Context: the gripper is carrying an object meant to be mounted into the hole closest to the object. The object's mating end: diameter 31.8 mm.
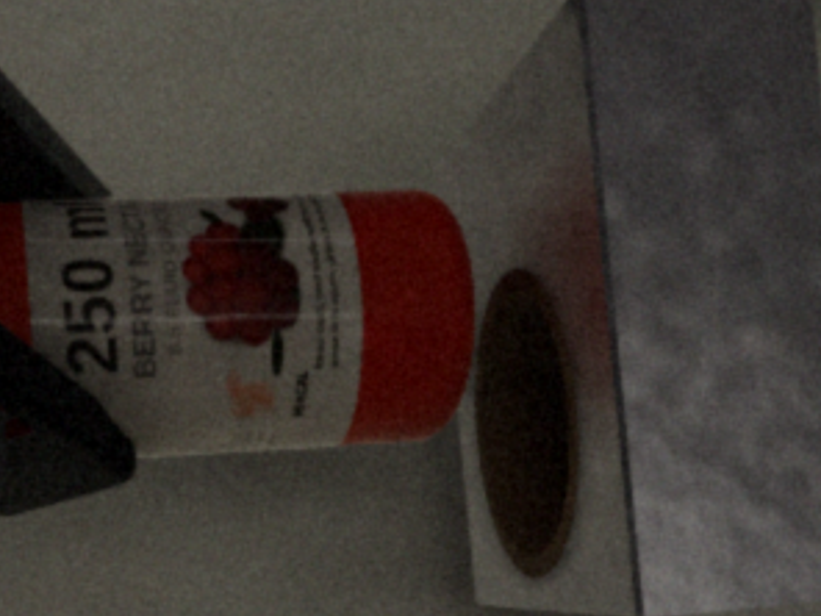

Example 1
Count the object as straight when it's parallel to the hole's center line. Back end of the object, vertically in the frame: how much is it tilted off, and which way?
2°, up
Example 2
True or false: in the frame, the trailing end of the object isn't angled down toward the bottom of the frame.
True
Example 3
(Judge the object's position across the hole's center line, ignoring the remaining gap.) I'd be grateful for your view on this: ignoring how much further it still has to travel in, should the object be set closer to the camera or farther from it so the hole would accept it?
closer
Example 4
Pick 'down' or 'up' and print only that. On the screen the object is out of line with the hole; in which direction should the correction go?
down
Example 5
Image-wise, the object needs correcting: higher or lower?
Lower
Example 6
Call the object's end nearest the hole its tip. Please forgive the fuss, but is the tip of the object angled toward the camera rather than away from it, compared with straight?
No
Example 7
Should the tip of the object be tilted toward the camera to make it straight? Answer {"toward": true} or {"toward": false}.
{"toward": true}
